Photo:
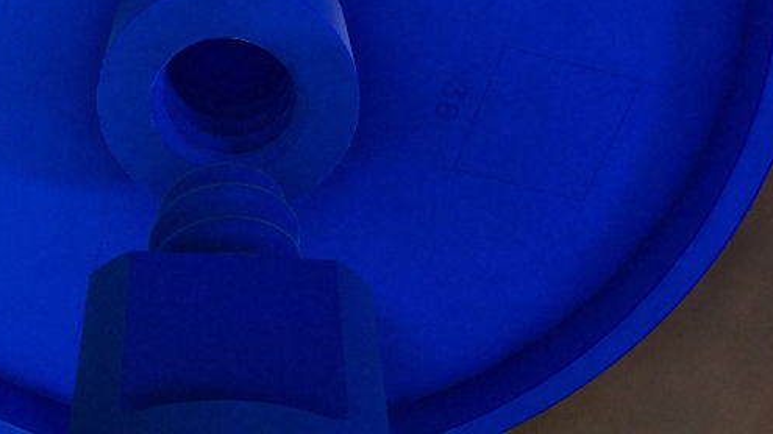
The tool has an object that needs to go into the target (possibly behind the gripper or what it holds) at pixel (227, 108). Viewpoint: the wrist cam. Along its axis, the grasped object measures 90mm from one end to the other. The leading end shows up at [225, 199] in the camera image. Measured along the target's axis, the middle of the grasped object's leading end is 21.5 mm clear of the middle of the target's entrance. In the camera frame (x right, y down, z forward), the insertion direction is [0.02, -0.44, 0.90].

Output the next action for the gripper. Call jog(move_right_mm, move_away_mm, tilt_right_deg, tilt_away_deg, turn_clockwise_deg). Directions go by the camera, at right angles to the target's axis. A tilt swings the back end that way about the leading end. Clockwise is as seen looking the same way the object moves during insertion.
jog(-0.1, -4.5, -1, -14, 0)
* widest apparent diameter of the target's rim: 157 px
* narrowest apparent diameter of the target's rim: 138 px
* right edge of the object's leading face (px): [284, 200]
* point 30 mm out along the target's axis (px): [224, 203]
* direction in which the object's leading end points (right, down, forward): [0.01, -0.65, 0.76]
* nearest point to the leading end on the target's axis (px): [225, 172]
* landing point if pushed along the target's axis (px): [227, 132]
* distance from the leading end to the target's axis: 4.5 mm
